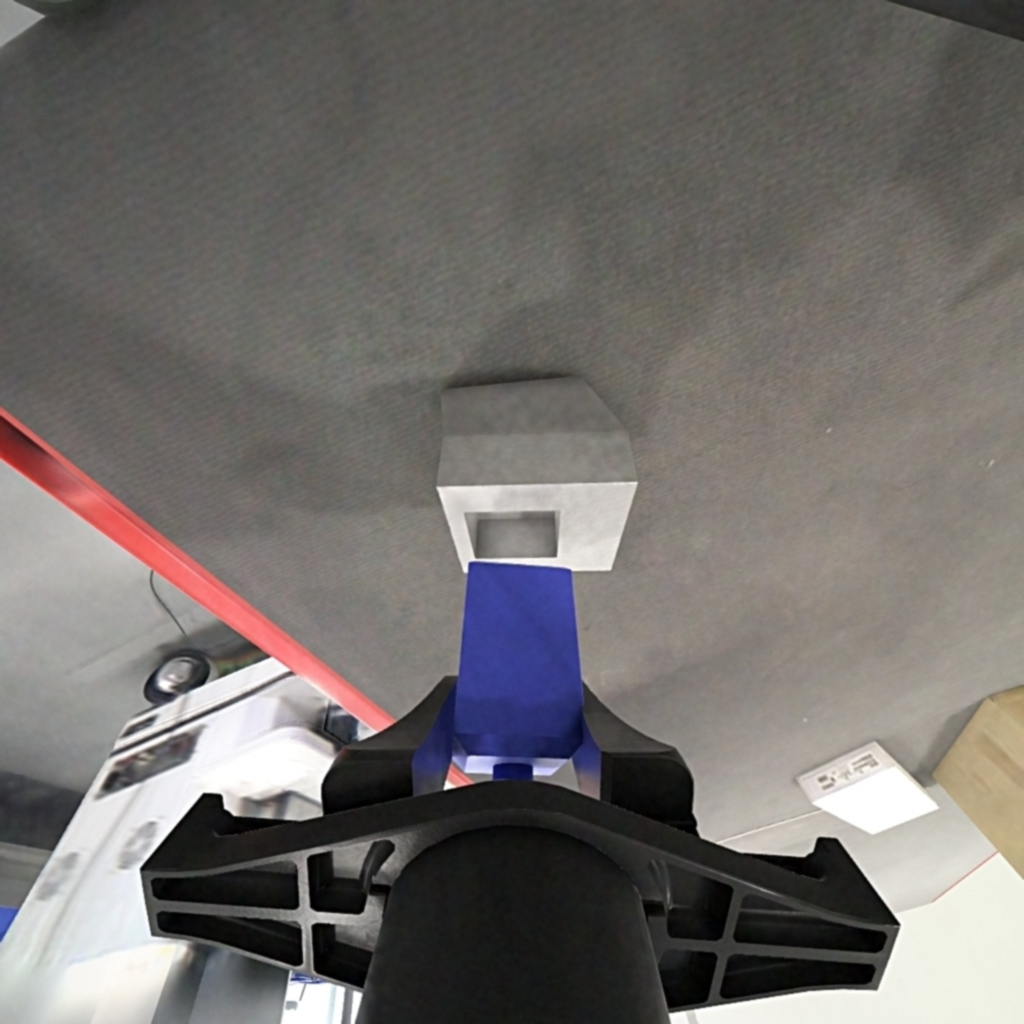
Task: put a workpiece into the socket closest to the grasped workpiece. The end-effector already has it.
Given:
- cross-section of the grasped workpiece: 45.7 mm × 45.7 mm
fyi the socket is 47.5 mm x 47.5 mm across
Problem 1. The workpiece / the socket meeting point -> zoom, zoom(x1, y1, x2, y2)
zoom(320, 490, 760, 930)
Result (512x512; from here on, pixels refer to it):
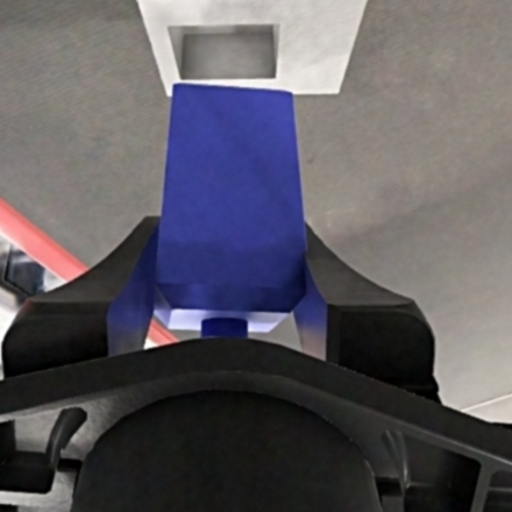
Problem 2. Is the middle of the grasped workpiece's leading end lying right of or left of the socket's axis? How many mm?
0 mm
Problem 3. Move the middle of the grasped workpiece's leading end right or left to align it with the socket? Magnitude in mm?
0 mm
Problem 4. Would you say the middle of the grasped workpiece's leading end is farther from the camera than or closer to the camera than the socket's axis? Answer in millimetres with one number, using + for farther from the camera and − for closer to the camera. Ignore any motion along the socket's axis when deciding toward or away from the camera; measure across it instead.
-5
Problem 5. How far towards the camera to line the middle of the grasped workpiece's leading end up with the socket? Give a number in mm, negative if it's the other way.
-5
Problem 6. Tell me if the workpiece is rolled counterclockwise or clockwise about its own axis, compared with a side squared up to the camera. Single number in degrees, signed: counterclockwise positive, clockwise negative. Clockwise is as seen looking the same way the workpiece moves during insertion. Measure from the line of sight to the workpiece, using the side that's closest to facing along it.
-7
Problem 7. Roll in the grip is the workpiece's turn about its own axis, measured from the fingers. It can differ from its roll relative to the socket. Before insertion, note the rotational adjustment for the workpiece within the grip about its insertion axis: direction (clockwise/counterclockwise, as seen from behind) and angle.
Counterclockwise, 8°
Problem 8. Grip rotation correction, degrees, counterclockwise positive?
+8°
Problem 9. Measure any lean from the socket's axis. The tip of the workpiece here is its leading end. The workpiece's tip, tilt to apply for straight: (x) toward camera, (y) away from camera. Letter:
x
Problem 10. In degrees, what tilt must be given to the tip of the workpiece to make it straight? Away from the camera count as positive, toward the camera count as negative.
-5°
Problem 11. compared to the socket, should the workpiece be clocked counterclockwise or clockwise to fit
counterclockwise
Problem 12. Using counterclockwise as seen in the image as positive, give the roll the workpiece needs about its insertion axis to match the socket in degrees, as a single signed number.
10
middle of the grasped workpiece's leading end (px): (226, 113)
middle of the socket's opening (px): (225, 54)
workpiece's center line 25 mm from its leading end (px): (225, 171)
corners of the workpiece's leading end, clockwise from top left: (174, 79), (291, 88), (269, 141), (170, 135)
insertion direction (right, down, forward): [0.01, -0.82, 0.57]
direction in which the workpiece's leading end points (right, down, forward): [0.01, -0.77, 0.64]
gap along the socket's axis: 31 mm
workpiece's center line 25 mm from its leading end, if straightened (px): (225, 173)
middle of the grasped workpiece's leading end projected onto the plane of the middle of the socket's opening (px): (226, 48)
